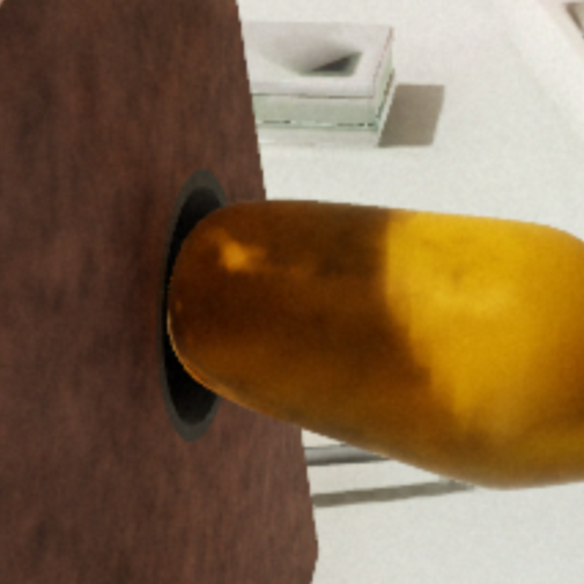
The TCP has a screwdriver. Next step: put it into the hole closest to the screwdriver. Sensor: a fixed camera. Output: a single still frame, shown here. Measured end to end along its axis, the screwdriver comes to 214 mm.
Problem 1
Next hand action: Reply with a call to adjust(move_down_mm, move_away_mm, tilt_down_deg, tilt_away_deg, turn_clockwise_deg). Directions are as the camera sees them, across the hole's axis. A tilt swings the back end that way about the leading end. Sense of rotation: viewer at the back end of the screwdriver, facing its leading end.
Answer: adjust(2.2, 13.0, -8, -3, 0)
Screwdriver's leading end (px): [179, 284]
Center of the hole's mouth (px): [201, 308]
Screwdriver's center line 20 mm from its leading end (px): [379, 328]
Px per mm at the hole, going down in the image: 9.4
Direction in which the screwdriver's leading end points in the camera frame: [-0.97, -0.22, 0.06]
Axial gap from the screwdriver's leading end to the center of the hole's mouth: 0.17 cm
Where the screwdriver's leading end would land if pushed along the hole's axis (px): [162, 283]
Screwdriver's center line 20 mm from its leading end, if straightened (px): [382, 298]
